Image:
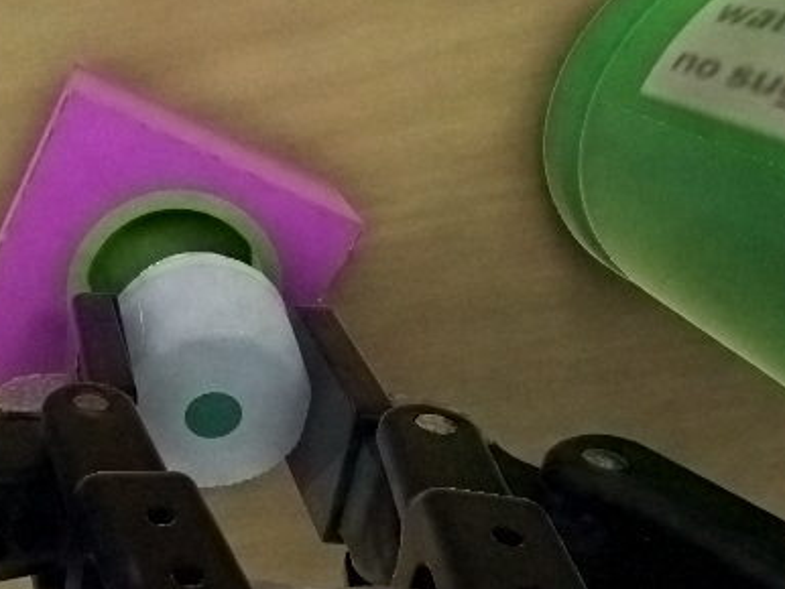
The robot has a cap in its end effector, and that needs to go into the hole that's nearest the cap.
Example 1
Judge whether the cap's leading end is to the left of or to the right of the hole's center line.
Right

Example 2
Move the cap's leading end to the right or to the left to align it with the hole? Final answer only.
Left
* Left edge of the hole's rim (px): [86, 311]
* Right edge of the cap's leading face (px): [265, 302]

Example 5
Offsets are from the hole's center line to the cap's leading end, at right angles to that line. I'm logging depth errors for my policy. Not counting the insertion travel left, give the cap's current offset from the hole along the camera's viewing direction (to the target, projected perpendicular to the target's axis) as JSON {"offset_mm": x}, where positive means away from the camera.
{"offset_mm": 2.5}
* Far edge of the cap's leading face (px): [201, 376]

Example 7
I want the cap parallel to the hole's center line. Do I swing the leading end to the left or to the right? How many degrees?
0.9° right
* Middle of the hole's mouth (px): [173, 295]

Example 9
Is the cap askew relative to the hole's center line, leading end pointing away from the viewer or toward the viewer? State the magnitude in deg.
11.0° toward

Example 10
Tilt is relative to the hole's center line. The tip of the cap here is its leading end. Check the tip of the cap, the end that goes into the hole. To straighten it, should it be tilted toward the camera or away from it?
Away from it
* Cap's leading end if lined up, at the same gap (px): [175, 306]
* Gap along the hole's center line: 5.7 mm
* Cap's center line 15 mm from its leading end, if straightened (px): [197, 350]
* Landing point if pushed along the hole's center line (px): [189, 305]
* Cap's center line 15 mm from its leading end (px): [202, 365]
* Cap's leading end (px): [191, 317]
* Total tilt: 11.0°
